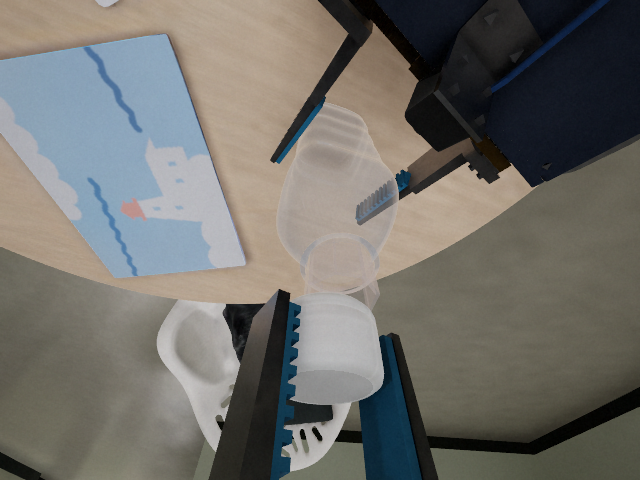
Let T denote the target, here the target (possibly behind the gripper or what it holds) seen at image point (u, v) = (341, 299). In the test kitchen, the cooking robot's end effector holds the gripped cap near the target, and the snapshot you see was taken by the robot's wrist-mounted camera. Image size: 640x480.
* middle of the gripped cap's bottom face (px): (324, 317)
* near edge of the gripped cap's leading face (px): (322, 289)
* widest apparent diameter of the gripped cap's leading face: 94 px
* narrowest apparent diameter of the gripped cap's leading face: 51 px
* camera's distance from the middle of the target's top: 9.5 cm
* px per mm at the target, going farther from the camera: 1.9
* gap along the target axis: 7.4 mm
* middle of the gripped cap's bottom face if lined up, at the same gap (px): (342, 316)
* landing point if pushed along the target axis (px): (324, 300)
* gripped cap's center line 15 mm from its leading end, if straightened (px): (325, 361)

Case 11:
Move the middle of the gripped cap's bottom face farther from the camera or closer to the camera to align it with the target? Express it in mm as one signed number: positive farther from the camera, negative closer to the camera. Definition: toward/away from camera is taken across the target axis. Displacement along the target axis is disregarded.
-0.5

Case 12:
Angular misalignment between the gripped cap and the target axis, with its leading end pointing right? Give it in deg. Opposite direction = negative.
0

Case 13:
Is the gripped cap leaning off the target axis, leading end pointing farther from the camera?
no
